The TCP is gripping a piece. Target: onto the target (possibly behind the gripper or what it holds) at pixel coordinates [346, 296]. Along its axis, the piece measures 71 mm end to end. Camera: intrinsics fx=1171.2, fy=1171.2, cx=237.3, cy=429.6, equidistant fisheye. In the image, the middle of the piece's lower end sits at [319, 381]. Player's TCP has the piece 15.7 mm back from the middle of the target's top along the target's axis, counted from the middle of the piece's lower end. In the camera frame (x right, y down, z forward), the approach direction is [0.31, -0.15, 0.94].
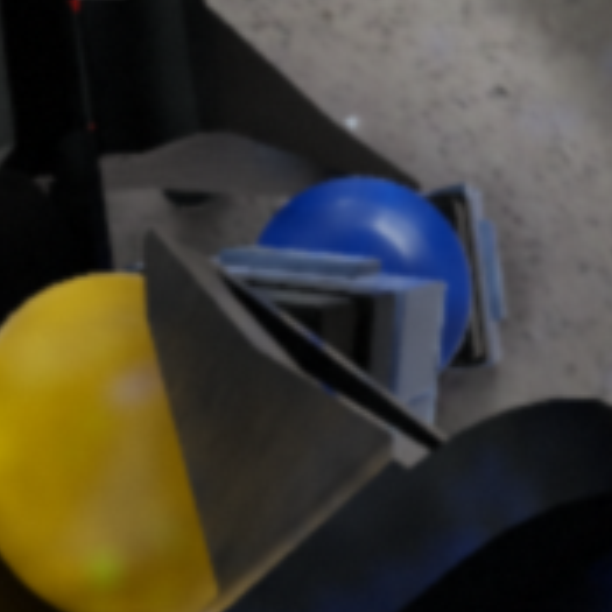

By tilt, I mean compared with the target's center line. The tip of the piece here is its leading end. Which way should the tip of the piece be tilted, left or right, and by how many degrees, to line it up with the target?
Left, 7 degrees

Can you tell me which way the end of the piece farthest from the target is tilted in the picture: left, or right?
Left

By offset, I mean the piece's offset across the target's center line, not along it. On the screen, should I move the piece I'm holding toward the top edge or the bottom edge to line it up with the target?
top

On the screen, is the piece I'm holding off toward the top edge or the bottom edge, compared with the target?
bottom

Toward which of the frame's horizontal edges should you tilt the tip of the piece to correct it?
Toward the bottom edge

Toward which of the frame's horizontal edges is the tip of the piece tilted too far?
Toward the top edge
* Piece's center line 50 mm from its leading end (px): [166, 441]
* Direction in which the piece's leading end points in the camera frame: [0.43, -0.18, 0.89]
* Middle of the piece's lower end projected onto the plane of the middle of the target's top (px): [341, 371]
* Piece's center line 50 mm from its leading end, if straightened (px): [214, 428]
